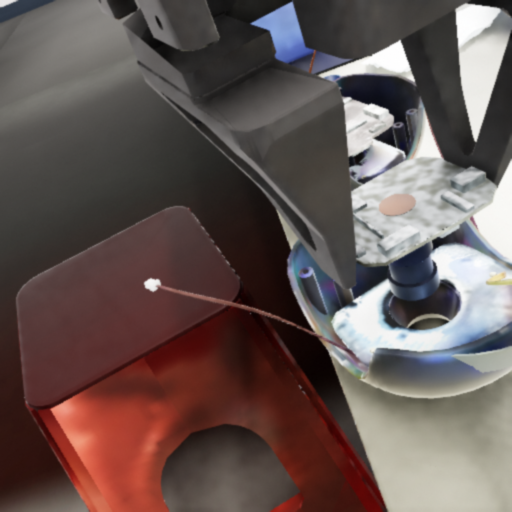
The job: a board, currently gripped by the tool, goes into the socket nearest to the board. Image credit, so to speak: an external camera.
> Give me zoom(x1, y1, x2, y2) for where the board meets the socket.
zoom(302, 150, 512, 360)
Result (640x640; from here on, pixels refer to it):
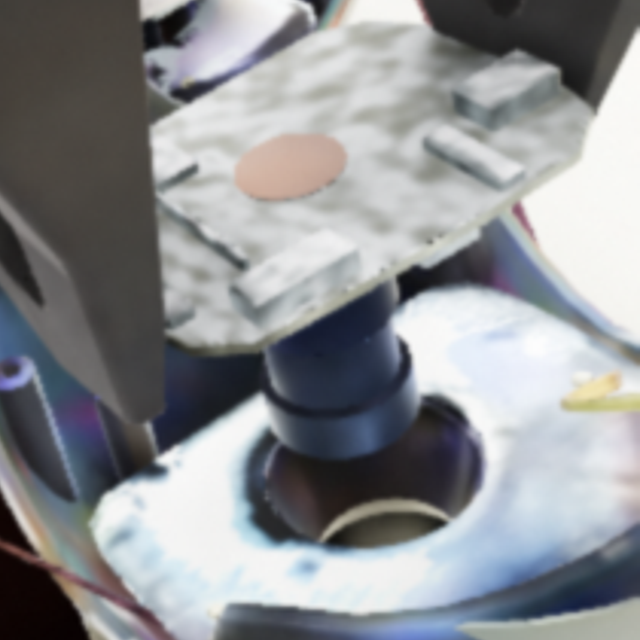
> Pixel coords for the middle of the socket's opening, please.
(372, 465)
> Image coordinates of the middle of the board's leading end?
(344, 410)
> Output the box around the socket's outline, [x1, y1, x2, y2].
[263, 391, 486, 546]
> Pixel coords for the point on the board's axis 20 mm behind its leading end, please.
(313, 270)
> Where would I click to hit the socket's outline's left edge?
(263, 484)
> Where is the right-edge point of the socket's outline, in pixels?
(485, 446)
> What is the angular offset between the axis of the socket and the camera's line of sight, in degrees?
45
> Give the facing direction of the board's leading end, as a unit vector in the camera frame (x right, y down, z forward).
[0.32, 0.75, 0.57]
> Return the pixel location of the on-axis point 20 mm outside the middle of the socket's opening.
(345, 331)
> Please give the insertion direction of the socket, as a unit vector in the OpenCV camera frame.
[0.31, 0.75, 0.59]
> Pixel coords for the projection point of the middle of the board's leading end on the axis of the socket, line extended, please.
(364, 426)
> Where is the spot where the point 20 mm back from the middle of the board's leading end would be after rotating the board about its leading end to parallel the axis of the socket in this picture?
(315, 271)
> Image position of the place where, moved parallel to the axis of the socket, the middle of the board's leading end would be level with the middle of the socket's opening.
(352, 449)
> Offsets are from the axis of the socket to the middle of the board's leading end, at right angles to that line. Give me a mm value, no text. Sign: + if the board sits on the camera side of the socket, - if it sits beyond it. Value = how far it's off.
-3.0
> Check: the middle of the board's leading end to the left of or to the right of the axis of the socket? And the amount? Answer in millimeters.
1.8 mm left
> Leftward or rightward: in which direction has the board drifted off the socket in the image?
Leftward
